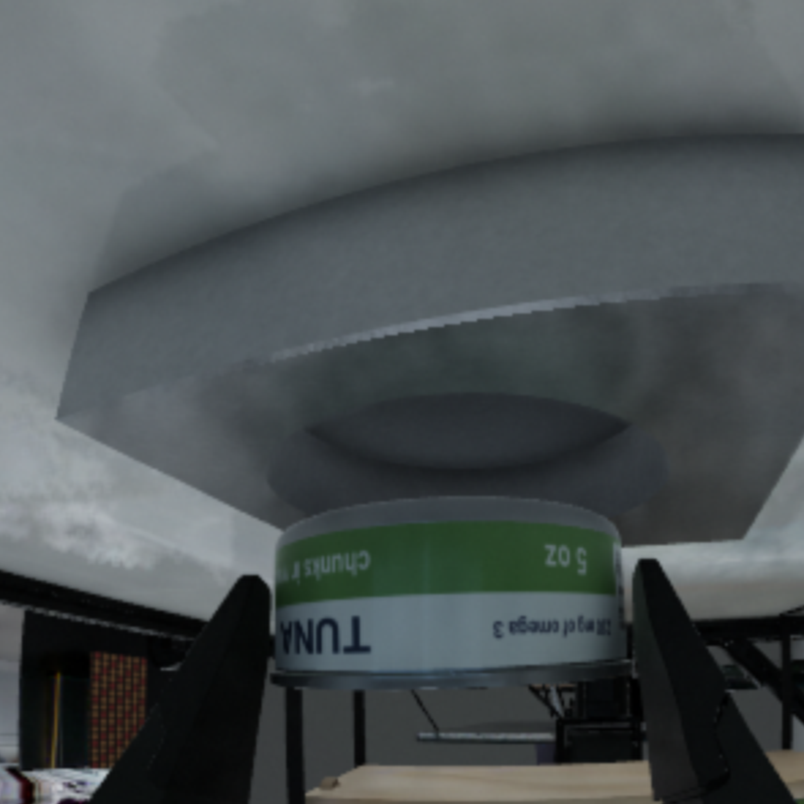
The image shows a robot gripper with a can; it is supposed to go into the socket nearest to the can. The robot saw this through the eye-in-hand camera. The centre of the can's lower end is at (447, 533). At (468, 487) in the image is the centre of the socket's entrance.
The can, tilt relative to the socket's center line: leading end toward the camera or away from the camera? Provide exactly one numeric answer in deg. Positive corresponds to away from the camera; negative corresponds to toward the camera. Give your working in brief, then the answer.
If it were straight, the can would be seen about 75° from end-on
It's seen about 79° from end-on
Its tail end leans 79 - 75 = 4° away from the camera, so its leading end points toward the camera
Final answer: -4

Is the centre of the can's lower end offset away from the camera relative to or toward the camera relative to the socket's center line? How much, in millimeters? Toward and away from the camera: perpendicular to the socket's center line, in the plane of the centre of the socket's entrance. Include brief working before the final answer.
Leading end at (447, 533), socket at (468, 487)
Gap along the axis ≈ 4.6 mm
Pushed straight in, it lands at (446, 515)
Its miss has a component of 28.4 px away from the camera
Scale that way ≈ 1.35 px/mm
Offset = 28.4 / 1.35 = 21.0 mm
Final answer: 21.0 mm away

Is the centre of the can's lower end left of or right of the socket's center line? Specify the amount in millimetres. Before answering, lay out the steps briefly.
Leading end at (447, 533), socket at (468, 487)
Gap along the axis ≈ 4.6 mm
Pushed straight in, it lands at (446, 515)
Its miss has a component of 21.3 px left
Scale that way ≈ 4.35 px/mm
Offset = 21.3 / 4.35 = 4.9 mm
Final answer: 4.9 mm left

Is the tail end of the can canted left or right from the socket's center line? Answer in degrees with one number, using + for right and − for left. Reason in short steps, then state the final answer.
Leading end at (447, 533)
30 mm back along its center line: (451, 657)
If it were straight, that would be at (447, 657)
The difference has a component of 3.5 px right
At about 4.21 px/mm, that's 3.5 / 4.21 = 0.8 mm
Its tail end leans asin(0.8 / 30) = 2° that way, so its leading end points left
Final answer: +2

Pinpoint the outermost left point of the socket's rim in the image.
(273, 491)

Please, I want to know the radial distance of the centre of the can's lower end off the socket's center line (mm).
21.5
